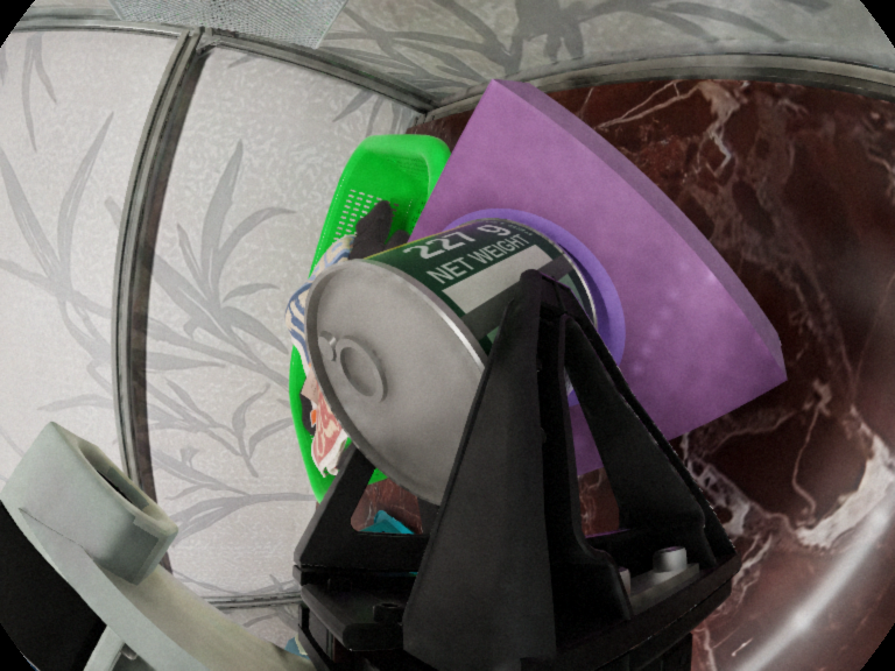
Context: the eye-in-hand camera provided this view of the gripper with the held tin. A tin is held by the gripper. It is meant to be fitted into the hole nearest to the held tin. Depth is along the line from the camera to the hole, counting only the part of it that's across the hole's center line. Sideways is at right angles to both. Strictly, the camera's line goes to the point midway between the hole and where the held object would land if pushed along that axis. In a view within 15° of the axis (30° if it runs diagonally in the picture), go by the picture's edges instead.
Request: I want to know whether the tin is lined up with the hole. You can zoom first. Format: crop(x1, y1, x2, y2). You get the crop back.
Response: crop(390, 150, 780, 540)
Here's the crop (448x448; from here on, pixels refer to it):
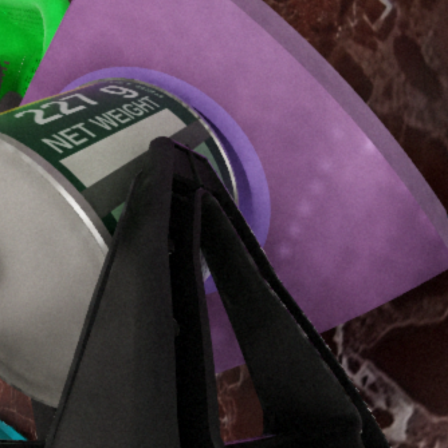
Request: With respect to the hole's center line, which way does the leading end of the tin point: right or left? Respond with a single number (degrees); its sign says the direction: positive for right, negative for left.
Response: 5
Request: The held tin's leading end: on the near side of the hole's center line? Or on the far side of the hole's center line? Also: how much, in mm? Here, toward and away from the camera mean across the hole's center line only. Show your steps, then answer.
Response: Leading end at (128, 191), hole at (140, 195)
Gap along the axis ≈ 8.7 mm
Pushed straight in, it lands at (140, 179)
Its miss has a component of 11.2 px to the near side
Scale that way ≈ 2.21 px/mm
Offset = 11.2 / 2.21 = 5.1 mm
Final answer: near side, 5.1 mm
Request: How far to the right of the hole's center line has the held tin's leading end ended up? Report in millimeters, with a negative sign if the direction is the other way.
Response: -3.8
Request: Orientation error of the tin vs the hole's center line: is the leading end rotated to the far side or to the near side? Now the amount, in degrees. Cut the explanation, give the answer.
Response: far side, 4 degrees
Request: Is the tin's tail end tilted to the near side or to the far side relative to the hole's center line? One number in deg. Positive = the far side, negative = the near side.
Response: -4
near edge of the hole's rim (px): (212, 122)
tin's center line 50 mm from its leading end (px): (22, 268)
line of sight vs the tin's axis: 39 degrees
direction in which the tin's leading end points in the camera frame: [0.61, -0.40, 0.68]
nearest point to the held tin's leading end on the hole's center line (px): (129, 208)
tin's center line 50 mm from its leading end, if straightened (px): (30, 288)
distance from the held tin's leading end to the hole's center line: 6.3 mm
